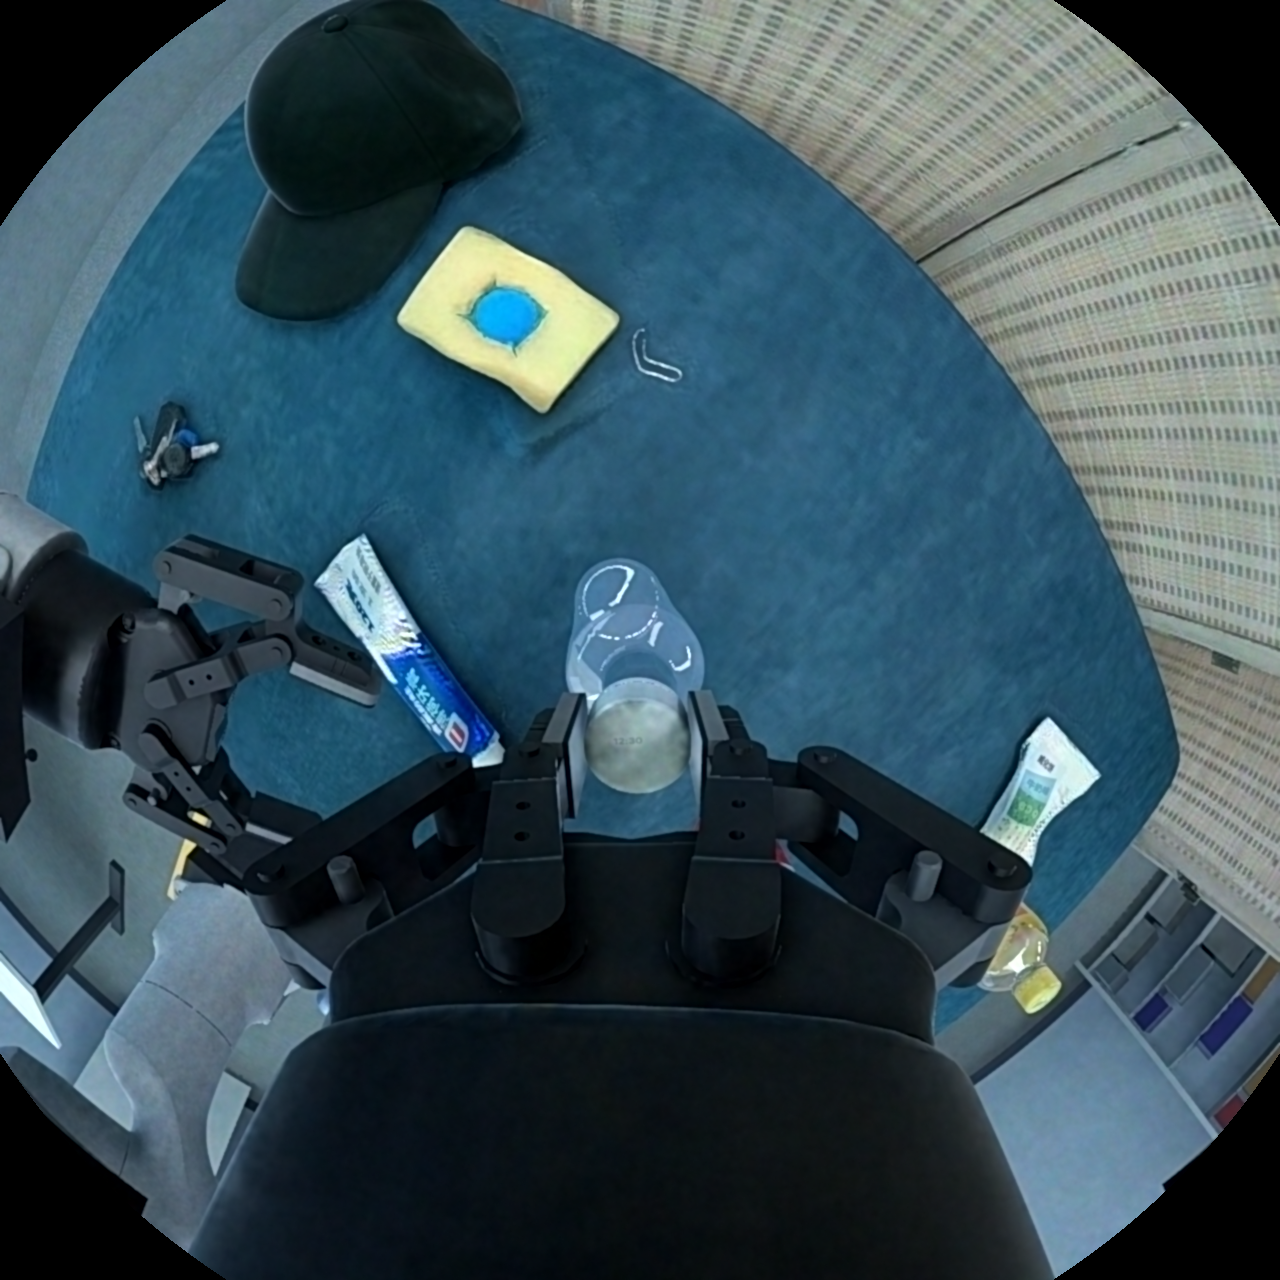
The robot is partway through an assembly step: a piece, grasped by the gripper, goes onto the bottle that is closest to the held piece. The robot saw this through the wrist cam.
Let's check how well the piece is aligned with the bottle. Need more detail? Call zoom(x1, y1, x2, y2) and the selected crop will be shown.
zoom(580, 610, 760, 790)
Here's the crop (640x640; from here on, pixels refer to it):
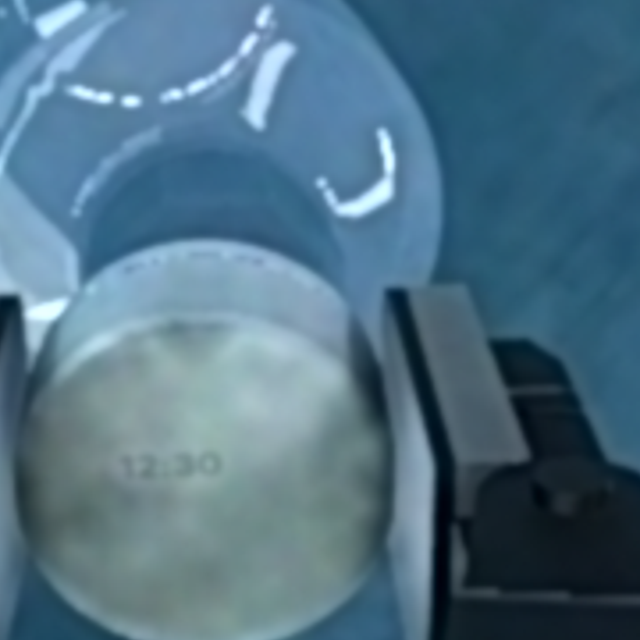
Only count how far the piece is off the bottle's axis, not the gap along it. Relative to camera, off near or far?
Far
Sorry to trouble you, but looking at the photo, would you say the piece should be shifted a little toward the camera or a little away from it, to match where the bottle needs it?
toward
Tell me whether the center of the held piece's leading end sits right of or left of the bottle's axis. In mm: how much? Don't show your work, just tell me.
2.6 mm left
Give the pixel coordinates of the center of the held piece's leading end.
(206, 403)
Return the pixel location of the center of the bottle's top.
(218, 313)
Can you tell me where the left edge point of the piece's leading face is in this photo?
(33, 428)
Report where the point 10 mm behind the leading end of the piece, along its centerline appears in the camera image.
(204, 455)
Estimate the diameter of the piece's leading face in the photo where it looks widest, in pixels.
353
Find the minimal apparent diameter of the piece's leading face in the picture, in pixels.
315
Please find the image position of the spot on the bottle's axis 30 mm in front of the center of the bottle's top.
(246, 451)
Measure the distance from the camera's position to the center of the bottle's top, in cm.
18.1 cm
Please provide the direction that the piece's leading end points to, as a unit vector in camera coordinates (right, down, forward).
[0.01, -0.29, 0.96]
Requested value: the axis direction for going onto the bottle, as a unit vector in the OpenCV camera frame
[-0.07, -0.27, 0.96]
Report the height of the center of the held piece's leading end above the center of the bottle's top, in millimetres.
15.8
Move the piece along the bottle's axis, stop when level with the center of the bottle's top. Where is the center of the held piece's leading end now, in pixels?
(194, 334)
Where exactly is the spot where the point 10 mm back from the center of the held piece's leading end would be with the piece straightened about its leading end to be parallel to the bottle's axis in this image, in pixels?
(215, 453)
